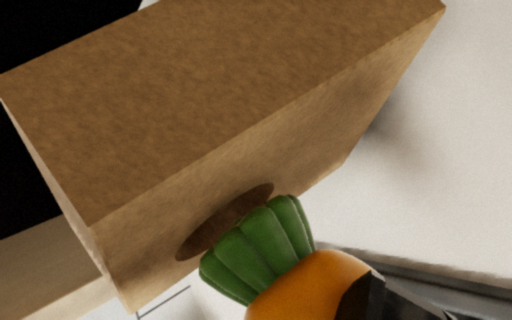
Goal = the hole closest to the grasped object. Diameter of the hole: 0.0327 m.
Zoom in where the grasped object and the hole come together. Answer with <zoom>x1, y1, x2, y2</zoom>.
<zoom>130, 60, 390, 320</zoom>
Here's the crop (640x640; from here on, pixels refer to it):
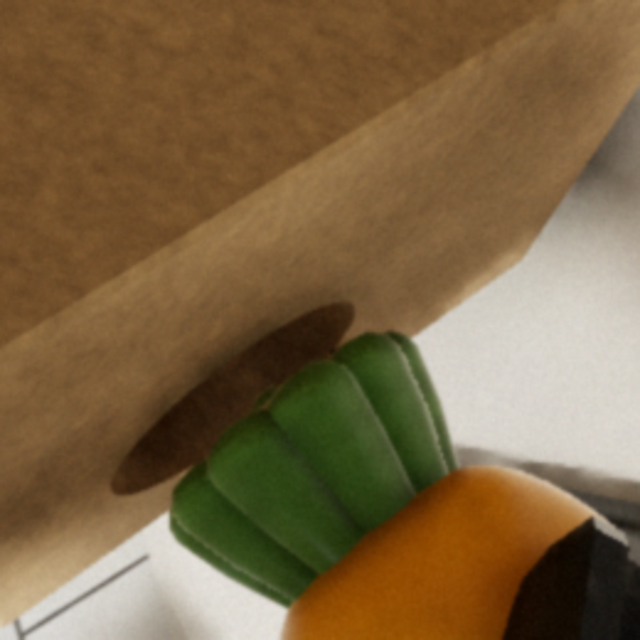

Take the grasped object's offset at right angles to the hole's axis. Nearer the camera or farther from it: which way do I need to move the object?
Farther from it.

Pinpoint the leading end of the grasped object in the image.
[261, 397]

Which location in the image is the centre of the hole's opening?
[236, 400]

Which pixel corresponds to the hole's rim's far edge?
[255, 422]

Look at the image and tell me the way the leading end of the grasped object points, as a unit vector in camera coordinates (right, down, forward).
[-0.62, -0.74, 0.26]

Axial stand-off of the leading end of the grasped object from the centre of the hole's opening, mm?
3 mm

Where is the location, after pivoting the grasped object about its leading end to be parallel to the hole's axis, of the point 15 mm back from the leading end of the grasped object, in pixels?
[351, 513]

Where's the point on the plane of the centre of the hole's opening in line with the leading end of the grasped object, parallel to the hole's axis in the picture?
[245, 377]

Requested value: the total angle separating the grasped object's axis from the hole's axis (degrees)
1°
